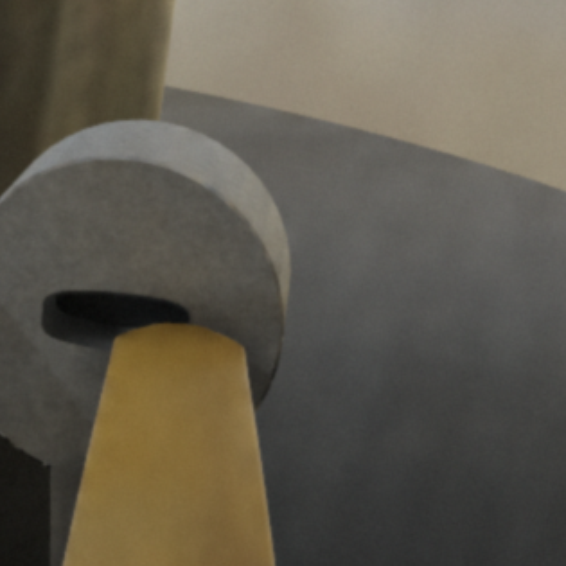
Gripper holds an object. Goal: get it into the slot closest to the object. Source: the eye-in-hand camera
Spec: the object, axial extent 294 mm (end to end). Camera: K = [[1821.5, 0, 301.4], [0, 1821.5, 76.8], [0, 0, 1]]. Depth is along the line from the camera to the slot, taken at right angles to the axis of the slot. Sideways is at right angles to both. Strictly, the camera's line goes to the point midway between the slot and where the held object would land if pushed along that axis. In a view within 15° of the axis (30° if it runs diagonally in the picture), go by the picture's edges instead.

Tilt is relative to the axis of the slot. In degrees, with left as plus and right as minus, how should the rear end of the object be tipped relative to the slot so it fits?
+4.0°

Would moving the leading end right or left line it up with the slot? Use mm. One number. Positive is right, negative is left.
-10.3

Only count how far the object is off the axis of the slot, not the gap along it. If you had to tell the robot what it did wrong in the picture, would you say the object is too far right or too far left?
I'd say it's too far right.

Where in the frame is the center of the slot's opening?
[115, 321]

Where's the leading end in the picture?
[179, 342]

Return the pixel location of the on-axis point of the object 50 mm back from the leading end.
[171, 458]

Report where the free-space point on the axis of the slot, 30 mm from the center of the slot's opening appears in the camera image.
[88, 381]

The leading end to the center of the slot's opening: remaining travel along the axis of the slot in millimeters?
1.9 mm

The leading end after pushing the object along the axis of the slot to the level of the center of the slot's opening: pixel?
[180, 338]

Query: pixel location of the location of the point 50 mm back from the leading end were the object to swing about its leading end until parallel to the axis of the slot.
[143, 454]

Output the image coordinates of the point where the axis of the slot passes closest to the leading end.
[113, 325]
